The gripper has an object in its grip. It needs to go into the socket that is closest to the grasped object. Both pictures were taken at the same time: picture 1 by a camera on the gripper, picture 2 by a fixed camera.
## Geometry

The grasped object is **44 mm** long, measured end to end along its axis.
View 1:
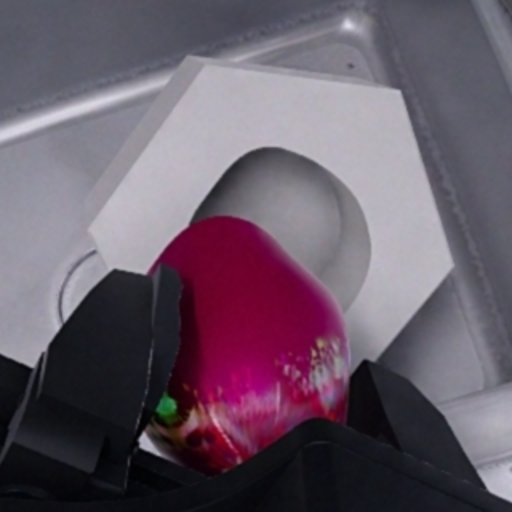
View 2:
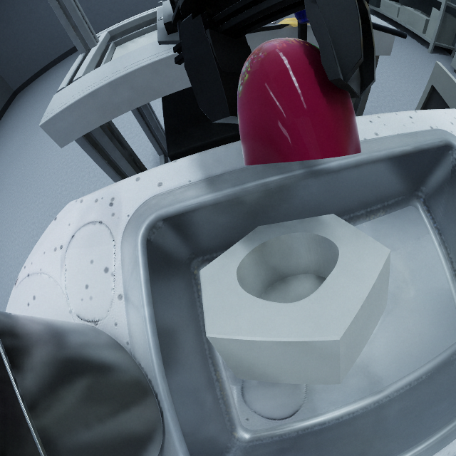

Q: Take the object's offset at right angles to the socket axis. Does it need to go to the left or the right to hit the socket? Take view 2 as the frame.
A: left
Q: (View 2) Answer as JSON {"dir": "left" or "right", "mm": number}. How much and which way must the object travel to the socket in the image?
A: {"dir": "left", "mm": 16.2}
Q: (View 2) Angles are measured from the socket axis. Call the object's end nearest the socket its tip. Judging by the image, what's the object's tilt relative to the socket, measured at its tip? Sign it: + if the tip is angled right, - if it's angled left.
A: -9°
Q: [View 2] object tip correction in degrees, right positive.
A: 9
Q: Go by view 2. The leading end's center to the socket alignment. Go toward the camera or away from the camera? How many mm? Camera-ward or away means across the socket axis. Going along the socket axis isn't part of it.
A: Toward, 2.8 mm
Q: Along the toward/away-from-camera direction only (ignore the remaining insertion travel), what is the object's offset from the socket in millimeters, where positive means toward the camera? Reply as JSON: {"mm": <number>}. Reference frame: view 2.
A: {"mm": -2.8}
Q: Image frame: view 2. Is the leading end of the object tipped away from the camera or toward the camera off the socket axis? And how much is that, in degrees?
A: Toward, 9°
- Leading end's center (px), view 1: [234, 325]
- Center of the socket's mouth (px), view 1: [277, 250]
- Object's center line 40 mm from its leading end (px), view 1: [239, 454]
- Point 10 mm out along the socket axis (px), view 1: [287, 261]
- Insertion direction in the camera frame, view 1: [-0.14, -0.39, 0.91]
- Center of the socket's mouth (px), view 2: [285, 262]
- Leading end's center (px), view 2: [302, 157]
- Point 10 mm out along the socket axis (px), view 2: [279, 242]
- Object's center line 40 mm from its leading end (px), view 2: [280, 48]
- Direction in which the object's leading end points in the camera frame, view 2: [0.18, 0.94, 0.29]
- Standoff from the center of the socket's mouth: 38.2 mm
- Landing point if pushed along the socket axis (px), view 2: [323, 249]
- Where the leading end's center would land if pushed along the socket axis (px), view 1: [206, 270]
